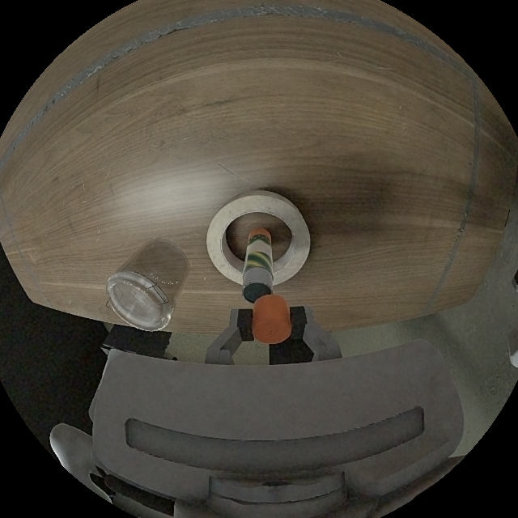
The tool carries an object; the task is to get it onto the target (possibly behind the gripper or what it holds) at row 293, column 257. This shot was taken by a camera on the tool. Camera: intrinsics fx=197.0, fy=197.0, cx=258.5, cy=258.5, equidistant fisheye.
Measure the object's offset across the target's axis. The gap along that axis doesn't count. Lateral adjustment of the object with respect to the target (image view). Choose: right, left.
Left

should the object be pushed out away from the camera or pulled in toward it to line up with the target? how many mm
pulled in toward the camera, 4.7 mm

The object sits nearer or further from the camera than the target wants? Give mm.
Further, 4.7 mm.

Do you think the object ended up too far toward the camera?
No

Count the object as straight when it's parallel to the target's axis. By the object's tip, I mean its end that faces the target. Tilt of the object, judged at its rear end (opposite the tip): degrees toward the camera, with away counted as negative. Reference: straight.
5°

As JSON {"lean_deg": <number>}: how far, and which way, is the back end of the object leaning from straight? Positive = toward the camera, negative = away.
{"lean_deg": 5}
